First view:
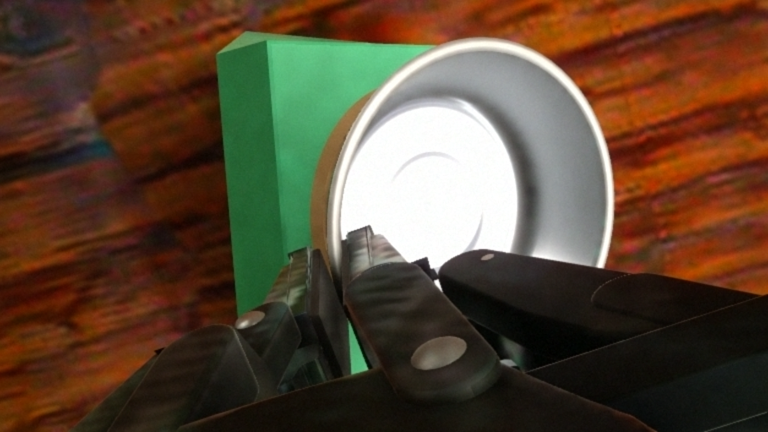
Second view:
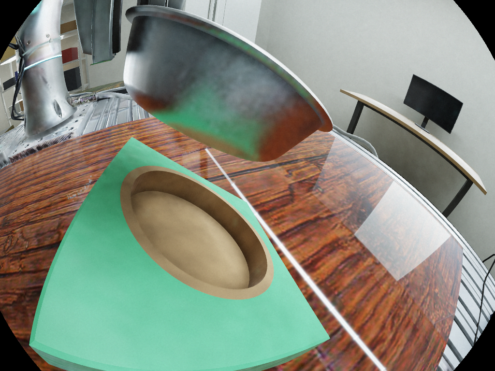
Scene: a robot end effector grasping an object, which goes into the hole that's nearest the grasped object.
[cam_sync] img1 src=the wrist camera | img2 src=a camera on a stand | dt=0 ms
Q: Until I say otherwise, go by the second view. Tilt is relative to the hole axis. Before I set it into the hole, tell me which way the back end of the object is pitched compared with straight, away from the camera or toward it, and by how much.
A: Toward the camera by 8°

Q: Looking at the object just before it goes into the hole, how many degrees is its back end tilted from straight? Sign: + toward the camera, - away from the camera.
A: +8°

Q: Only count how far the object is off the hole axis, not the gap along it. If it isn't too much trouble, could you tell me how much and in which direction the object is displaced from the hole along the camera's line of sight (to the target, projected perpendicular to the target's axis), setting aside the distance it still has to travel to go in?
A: 5 mm toward the camera

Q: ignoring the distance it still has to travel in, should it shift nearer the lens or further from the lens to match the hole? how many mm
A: further from the lens, 5 mm

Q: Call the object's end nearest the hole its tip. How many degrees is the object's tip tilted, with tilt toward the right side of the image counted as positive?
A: 6°

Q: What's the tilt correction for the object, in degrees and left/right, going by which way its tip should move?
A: 6° left

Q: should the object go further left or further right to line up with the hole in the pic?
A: further right
